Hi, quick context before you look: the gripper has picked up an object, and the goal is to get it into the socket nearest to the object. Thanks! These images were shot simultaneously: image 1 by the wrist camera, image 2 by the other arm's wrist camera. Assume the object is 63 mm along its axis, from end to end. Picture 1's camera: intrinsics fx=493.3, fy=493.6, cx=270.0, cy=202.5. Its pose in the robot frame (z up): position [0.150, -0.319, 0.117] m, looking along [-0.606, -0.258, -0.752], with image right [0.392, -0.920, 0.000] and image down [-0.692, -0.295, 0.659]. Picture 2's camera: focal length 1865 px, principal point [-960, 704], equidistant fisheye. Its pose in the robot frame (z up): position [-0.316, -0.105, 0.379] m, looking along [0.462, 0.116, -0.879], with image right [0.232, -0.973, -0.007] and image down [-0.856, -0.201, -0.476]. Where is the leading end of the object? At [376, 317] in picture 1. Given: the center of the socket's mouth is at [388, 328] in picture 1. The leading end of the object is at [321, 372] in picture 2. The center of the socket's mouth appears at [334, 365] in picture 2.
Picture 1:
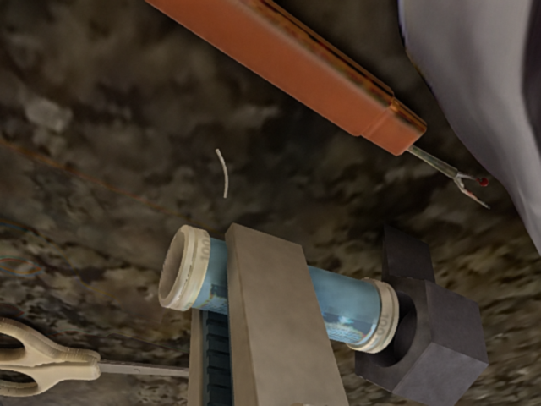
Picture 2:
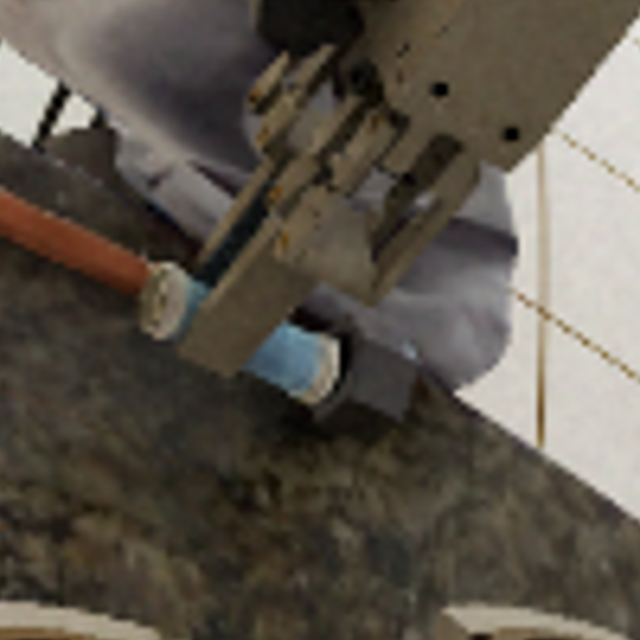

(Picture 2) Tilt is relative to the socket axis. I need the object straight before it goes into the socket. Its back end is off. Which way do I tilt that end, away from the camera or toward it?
Away from the camera.
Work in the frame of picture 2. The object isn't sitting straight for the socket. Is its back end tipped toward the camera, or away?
Toward
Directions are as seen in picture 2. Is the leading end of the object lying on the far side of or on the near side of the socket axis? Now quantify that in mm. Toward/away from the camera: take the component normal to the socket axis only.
1.4 mm to the far side
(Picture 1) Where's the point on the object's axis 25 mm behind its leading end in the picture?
[300, 297]
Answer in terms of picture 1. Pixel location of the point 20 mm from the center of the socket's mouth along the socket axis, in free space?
[330, 305]
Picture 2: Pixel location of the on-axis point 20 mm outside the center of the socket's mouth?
[278, 341]
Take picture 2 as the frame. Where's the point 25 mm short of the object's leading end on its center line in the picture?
[254, 341]
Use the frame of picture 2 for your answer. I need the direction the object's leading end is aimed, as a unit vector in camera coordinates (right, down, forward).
[0.95, 0.30, -0.08]
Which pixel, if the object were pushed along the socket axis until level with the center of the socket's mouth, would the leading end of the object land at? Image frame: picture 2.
[329, 375]
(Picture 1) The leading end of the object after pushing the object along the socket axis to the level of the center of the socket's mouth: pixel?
[383, 320]
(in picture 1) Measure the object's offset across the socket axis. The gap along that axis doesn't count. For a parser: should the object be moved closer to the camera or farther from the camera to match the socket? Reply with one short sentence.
It should be moved closer to the camera.
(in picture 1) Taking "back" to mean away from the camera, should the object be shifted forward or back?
forward
